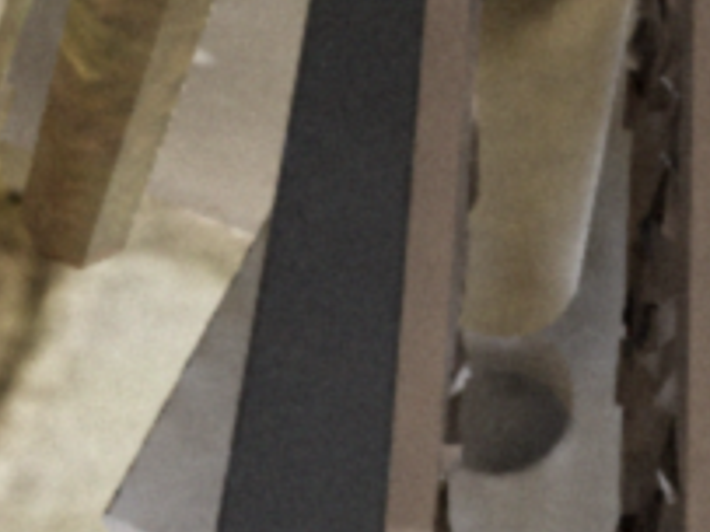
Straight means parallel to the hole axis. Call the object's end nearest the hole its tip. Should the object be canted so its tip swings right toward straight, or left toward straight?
Right
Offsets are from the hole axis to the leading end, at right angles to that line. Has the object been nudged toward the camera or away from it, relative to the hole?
Away from it
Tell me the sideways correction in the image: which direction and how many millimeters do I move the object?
Left, 1.3 mm
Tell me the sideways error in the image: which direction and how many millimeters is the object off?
Right, 1.3 mm
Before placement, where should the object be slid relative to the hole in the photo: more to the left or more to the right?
It should be slid more to the left.
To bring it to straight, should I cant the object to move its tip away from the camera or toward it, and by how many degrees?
Tip away from the camera, 6°
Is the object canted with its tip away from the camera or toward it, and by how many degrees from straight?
Tip toward the camera, 6°
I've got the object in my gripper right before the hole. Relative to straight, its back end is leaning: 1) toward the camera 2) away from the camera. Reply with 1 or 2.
2
